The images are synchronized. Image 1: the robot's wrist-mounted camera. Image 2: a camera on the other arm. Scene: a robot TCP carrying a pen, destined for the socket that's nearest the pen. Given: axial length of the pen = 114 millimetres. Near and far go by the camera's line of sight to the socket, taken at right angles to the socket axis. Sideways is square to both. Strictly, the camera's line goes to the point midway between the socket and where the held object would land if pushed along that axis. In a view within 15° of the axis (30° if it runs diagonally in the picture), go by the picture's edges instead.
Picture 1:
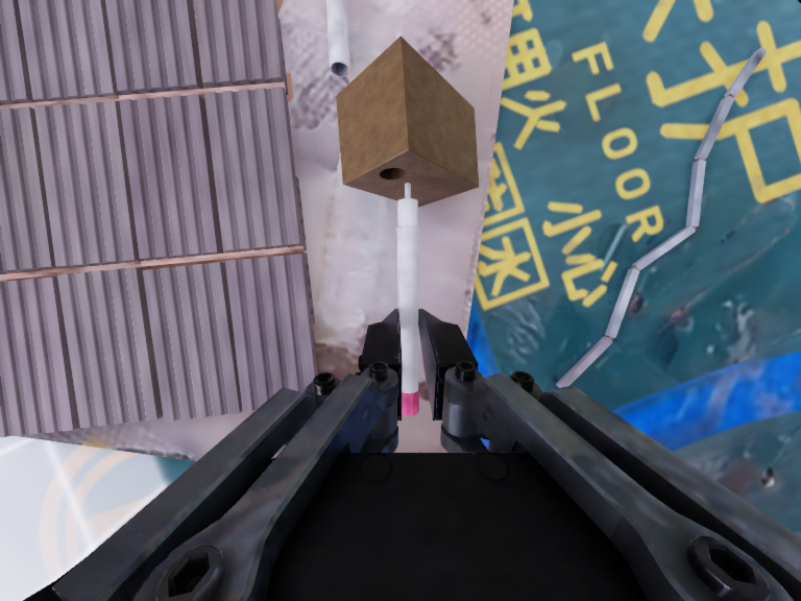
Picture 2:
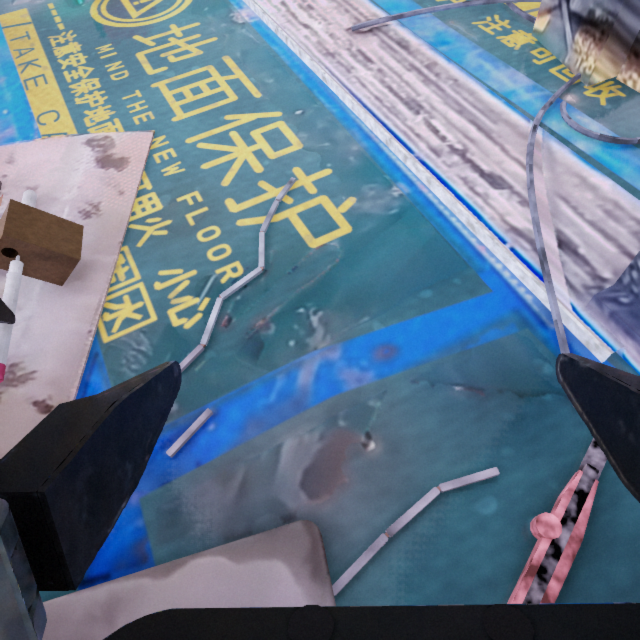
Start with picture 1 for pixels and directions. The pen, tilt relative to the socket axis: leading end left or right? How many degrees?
4° right
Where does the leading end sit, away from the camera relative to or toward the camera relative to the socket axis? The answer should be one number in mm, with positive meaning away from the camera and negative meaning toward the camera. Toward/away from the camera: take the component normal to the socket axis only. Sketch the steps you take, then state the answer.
Picture 1: leading end at (407, 182), socket at (392, 174)
Picture 2: leading end at (18, 255), socket at (9, 252)
Let g be the gap along the axis, d the offset away from picture 1's camera, and s the offset to the right in picture 1
s ≈ 6.8 mm
In picture 1 it looks 4.1 mm out along the axis: 0.92 g + 0.39 d - 0.01 s = 4.1
In picture 2 it looks 6.4 mm across the axis (right is positive): 0.65 d + 0.76 s = 6.4
Solving: g = 3.7 mm, d = 1.9 mm
So: 1.9
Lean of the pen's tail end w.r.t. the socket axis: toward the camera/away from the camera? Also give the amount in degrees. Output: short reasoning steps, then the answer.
If it were straight, the pen would be seen about 68° from end-on
It's seen about 73° from end-on
Its tail end leans 73 - 68 = 5° away from the camera, so its leading end points toward the camera
So: 5° away
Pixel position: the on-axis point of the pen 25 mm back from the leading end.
(407, 236)
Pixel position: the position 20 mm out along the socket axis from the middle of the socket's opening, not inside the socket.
(395, 217)
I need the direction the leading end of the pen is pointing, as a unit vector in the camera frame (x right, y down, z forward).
[-0.01, -0.99, -0.12]
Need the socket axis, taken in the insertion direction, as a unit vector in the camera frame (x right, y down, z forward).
[-0.07, -1.00, -0.04]
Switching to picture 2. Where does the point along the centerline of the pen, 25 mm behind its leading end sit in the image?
(13, 279)
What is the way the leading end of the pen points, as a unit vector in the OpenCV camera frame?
[-0.15, -0.86, 0.48]
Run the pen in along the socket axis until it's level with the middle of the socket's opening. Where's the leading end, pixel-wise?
(19, 252)
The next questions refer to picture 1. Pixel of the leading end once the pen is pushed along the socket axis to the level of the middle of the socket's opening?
(407, 174)
